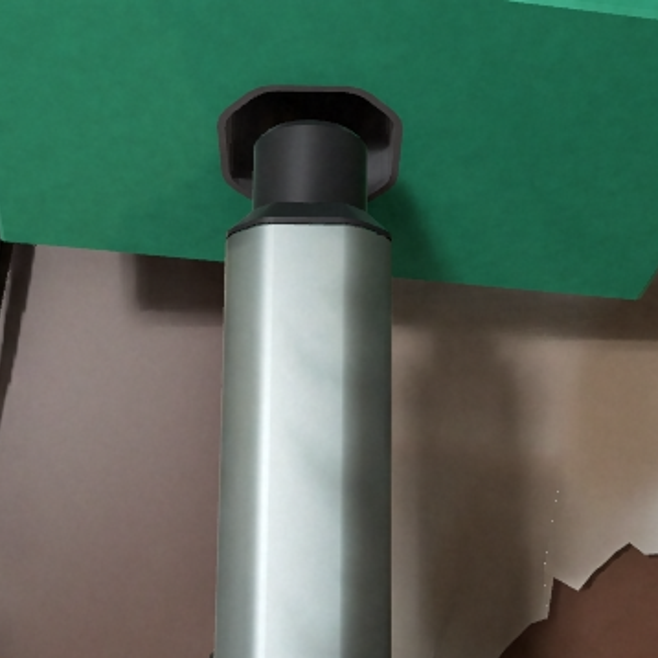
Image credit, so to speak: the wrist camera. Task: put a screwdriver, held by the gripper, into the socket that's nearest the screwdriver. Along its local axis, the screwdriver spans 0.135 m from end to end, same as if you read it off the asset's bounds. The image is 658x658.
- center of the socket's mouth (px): [310, 151]
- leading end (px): [310, 141]
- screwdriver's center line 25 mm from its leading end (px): [307, 375]
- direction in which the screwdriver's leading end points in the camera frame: [0.01, -0.98, 0.18]
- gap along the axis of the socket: 3 mm
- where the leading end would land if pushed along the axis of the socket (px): [311, 116]
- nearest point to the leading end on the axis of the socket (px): [309, 175]
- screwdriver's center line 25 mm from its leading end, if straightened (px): [306, 346]
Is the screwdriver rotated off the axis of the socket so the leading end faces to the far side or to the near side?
near side
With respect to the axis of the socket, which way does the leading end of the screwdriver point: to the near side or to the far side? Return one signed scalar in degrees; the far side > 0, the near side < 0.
-17
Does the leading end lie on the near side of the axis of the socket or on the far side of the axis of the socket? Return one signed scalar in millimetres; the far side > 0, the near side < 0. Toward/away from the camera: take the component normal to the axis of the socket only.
-5
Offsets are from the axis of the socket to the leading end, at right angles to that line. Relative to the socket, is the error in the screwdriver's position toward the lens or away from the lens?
Toward the lens
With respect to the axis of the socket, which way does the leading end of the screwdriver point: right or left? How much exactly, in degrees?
0 degrees
